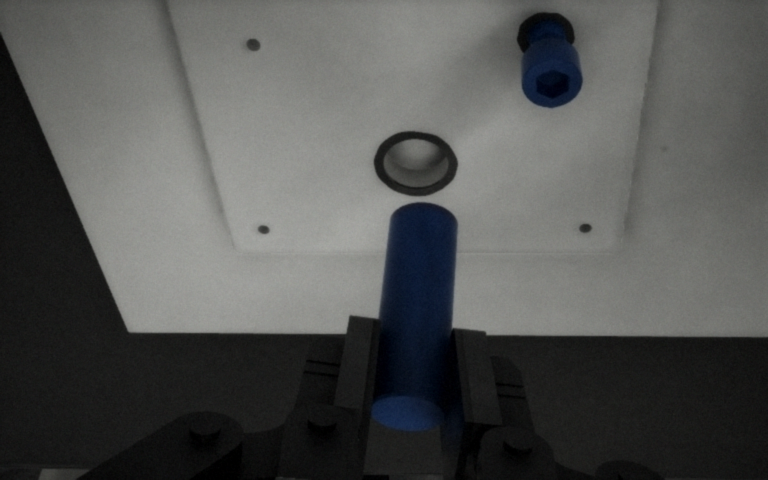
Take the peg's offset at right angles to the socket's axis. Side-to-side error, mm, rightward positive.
3 mm
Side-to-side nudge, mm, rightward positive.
-3 mm
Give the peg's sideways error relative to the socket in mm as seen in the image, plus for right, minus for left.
+3 mm
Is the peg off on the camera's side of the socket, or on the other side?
the camera's side
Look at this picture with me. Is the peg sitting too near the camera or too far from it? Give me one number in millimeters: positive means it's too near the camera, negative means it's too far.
+6 mm
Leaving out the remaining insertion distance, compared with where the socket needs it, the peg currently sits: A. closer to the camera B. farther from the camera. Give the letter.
A
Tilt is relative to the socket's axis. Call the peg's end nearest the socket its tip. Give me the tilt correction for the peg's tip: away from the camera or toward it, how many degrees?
Away from the camera, 7°
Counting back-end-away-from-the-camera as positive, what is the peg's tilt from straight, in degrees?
7 degrees
